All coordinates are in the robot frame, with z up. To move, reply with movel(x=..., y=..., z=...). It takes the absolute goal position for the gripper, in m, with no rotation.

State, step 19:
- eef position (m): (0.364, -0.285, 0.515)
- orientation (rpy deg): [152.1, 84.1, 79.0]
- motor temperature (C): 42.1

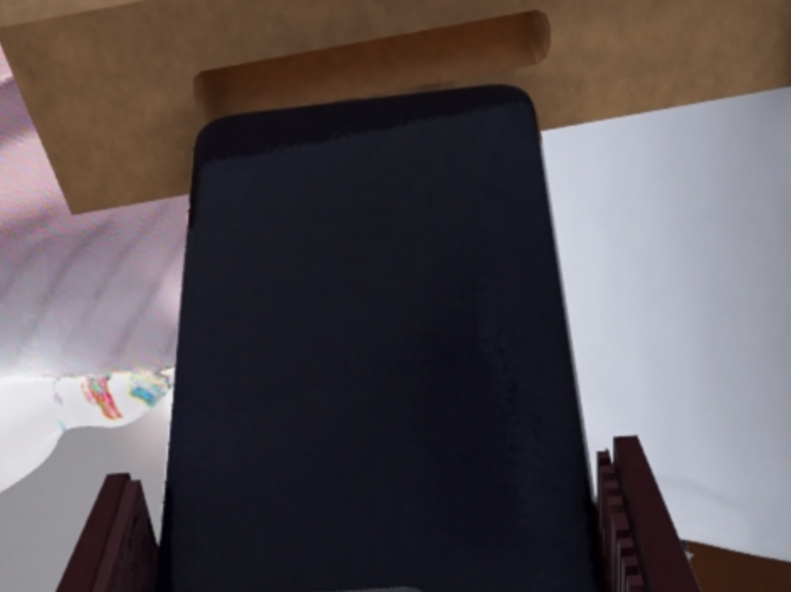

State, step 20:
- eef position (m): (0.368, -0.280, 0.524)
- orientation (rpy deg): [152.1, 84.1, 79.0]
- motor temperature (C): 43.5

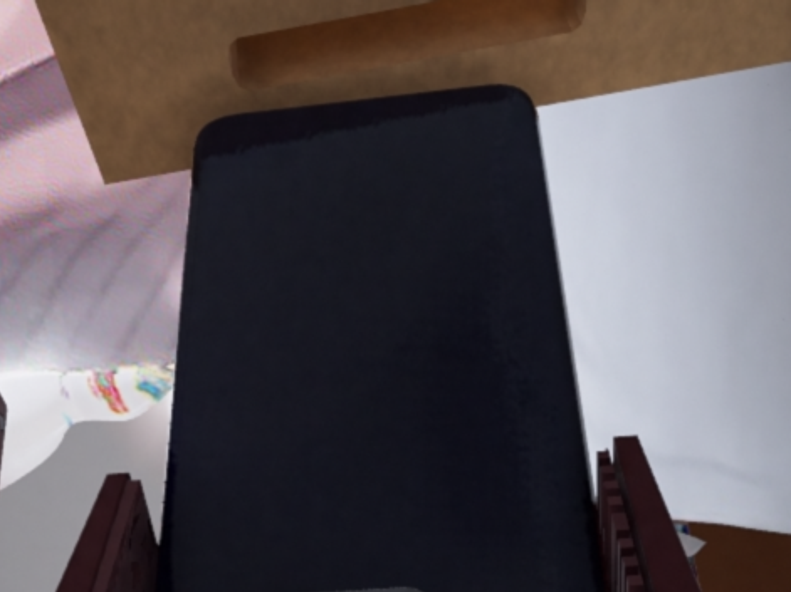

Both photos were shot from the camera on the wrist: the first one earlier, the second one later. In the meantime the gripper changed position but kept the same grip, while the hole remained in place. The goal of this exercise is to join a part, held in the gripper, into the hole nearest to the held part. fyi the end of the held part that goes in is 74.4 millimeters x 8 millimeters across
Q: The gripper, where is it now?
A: (0.368, -0.280, 0.524)
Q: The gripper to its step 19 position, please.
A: movel(x=0.364, y=-0.285, z=0.515)
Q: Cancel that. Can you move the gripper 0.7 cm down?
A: movel(x=0.368, y=-0.280, z=0.517)
